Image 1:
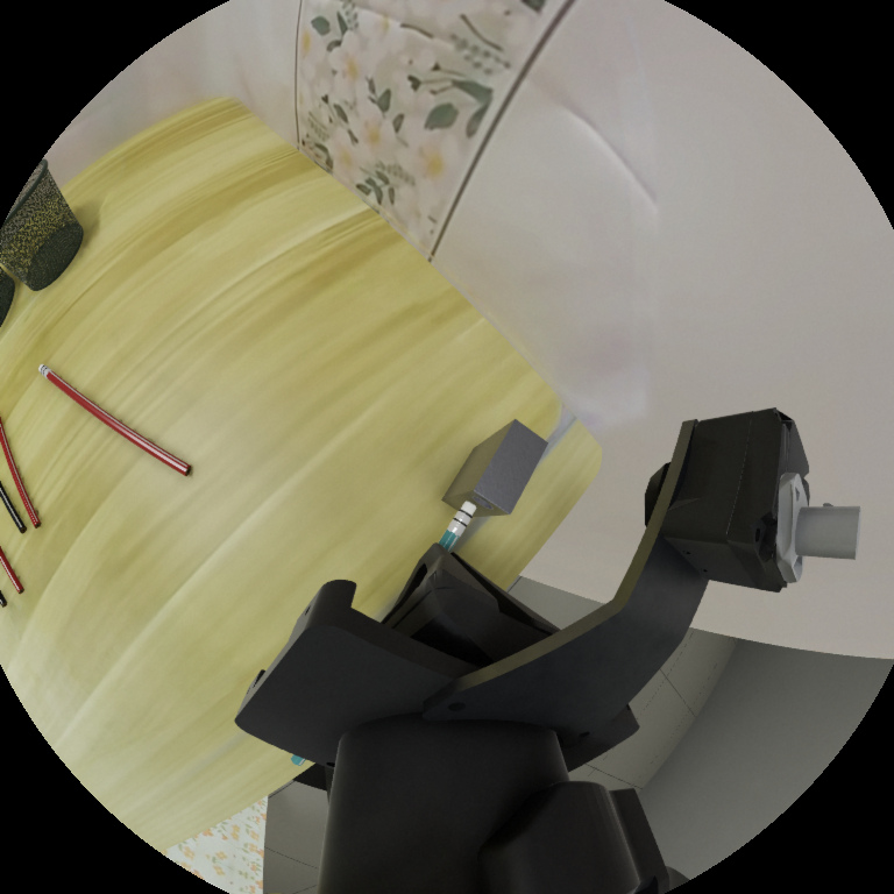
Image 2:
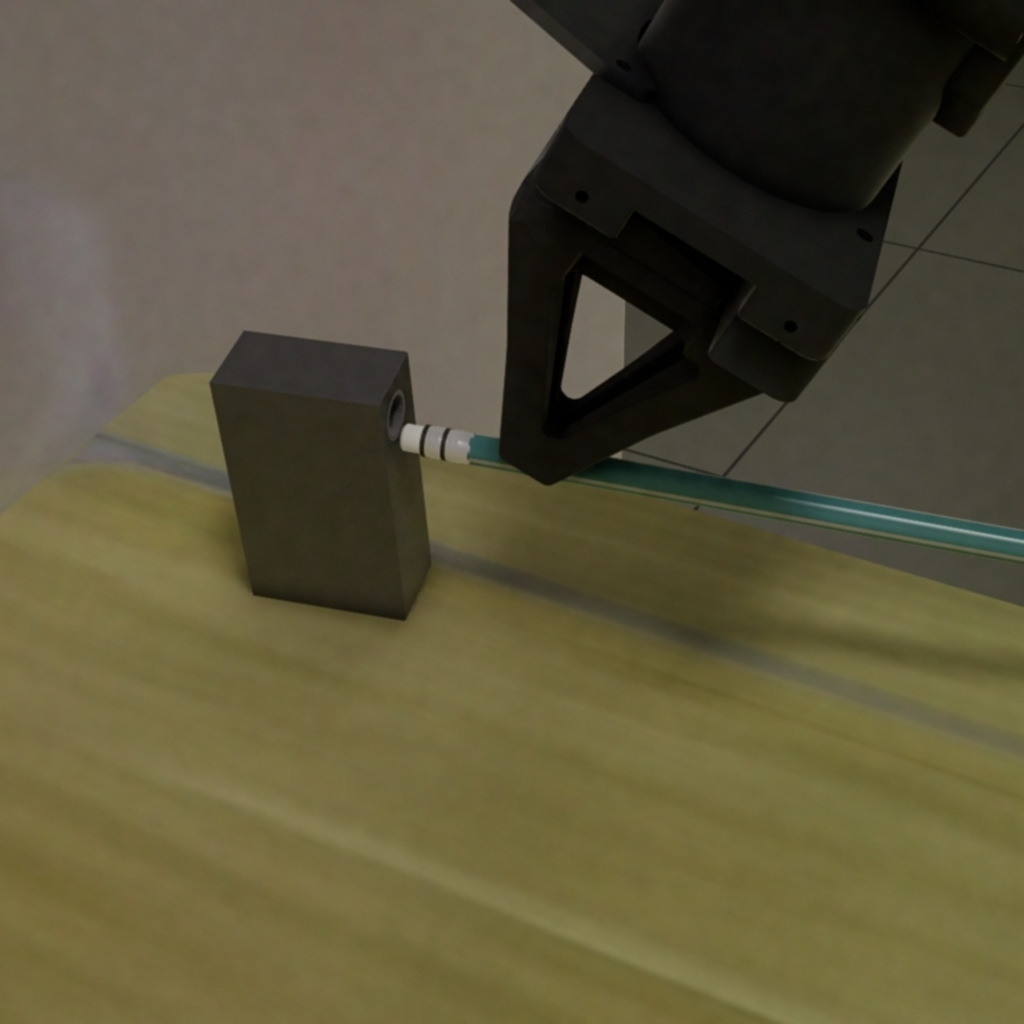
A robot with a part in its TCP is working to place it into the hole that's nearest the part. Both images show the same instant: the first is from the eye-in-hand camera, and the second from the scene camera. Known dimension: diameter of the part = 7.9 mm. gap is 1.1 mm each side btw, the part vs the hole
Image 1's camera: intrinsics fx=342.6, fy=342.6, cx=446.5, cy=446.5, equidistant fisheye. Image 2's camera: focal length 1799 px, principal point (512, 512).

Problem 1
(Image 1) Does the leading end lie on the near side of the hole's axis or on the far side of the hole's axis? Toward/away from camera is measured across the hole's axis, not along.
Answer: far side
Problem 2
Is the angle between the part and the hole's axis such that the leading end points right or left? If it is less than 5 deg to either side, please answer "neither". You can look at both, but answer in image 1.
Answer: neither
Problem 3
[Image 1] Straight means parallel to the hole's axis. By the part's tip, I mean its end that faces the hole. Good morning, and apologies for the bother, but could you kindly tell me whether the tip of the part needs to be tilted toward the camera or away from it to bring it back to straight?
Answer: Away
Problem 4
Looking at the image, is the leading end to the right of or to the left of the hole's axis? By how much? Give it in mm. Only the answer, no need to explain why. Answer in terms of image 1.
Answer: 5 mm left
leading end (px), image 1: (471, 503)
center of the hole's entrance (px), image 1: (482, 502)
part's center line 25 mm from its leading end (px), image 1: (444, 546)
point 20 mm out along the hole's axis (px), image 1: (462, 537)
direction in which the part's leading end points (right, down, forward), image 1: [0.53, -0.81, 0.26]
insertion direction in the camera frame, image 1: [0.52, -0.80, 0.30]
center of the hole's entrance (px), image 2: (396, 415)
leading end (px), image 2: (403, 436)
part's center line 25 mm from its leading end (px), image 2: (503, 454)
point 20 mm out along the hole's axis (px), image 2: (475, 426)
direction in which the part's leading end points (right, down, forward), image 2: [-0.96, -0.18, 0.21]
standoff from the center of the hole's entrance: 3 mm
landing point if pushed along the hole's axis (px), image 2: (391, 435)
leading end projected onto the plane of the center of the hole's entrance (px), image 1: (474, 498)
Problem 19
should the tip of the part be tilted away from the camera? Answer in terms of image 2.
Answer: yes
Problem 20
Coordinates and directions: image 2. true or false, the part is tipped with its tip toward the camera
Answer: true
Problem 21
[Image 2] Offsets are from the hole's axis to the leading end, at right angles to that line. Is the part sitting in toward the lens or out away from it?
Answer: in
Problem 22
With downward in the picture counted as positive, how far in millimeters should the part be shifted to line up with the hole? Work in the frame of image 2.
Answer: -5 mm
